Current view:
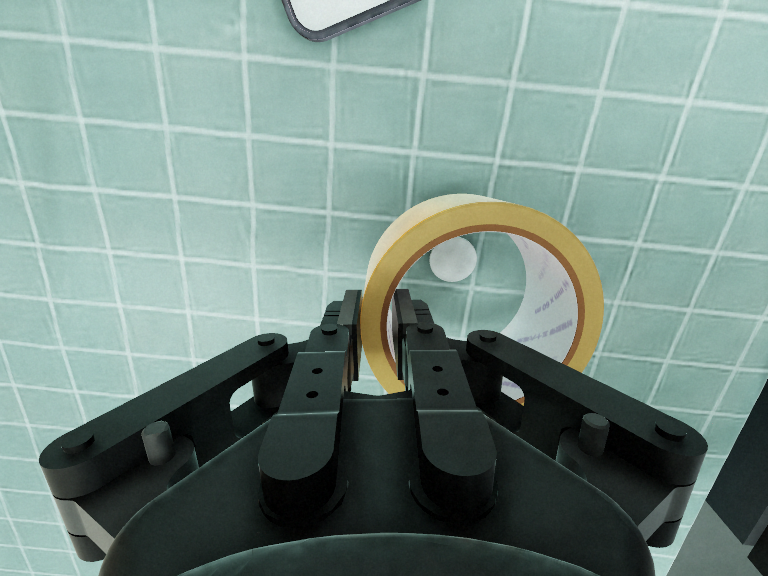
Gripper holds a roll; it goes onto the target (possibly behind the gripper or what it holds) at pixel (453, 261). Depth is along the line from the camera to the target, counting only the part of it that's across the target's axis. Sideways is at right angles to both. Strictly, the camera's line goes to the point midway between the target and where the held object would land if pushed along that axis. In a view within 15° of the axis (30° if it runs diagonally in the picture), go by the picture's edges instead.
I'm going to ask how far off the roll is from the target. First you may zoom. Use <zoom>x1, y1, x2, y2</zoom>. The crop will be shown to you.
<zoom>320, 100, 610, 390</zoom>
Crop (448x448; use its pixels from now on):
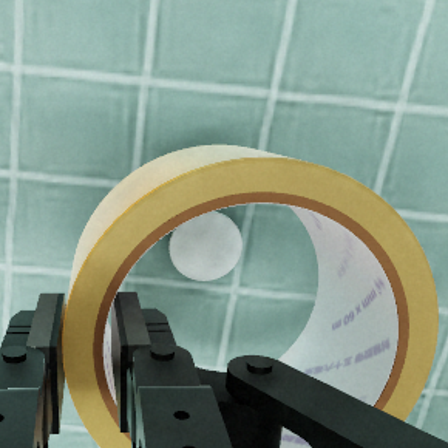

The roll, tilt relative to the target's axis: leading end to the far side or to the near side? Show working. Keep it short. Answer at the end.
If it were straight, the roll would be seen about 24° from end-on
It's seen about 20° from end-on
Its back end leans 24 - 20 = 4° to the near side, so its leading end points to the far side
=> Far side

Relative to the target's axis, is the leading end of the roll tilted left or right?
Left
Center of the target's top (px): x=206, y=248
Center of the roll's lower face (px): x=209, y=287
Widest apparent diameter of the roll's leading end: 282 px
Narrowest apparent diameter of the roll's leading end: 262 px
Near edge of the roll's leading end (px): x=154, y=159
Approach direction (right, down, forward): [0.03, -0.38, 0.93]
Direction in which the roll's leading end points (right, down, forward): [0.00, -0.29, 0.96]
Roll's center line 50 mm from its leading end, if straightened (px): x=238, y=359
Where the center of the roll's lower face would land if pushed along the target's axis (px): x=197, y=255
